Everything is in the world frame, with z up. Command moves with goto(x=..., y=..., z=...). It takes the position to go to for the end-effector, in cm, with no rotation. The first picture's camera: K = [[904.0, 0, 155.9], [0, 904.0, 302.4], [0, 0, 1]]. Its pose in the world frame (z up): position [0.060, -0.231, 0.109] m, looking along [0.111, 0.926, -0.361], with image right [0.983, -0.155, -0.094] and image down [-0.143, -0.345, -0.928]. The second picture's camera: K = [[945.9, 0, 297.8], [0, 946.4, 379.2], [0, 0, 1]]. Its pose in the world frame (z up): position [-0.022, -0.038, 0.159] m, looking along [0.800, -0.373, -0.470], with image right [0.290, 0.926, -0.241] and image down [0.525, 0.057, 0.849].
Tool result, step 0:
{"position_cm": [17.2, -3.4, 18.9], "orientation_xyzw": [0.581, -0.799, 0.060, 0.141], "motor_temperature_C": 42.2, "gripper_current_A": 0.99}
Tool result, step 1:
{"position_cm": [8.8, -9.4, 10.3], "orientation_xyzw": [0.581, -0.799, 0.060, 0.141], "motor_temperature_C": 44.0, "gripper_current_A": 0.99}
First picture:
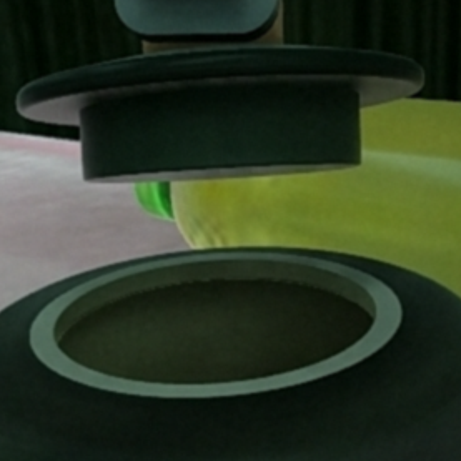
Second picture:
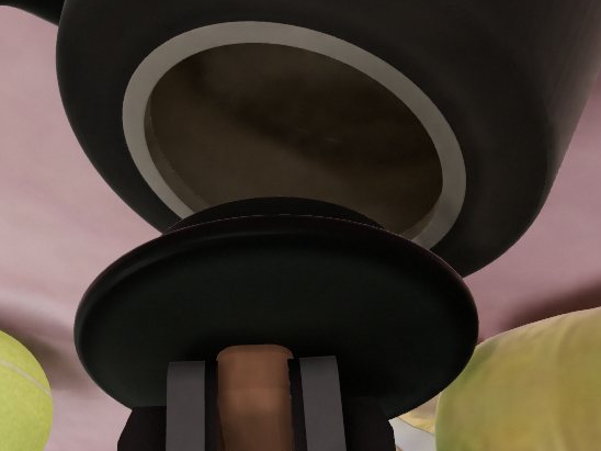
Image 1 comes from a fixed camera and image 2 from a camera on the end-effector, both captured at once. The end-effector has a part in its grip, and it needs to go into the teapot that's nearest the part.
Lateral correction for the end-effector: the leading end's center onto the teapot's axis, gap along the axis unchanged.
goto(x=8.5, y=-9.6, z=10.3)
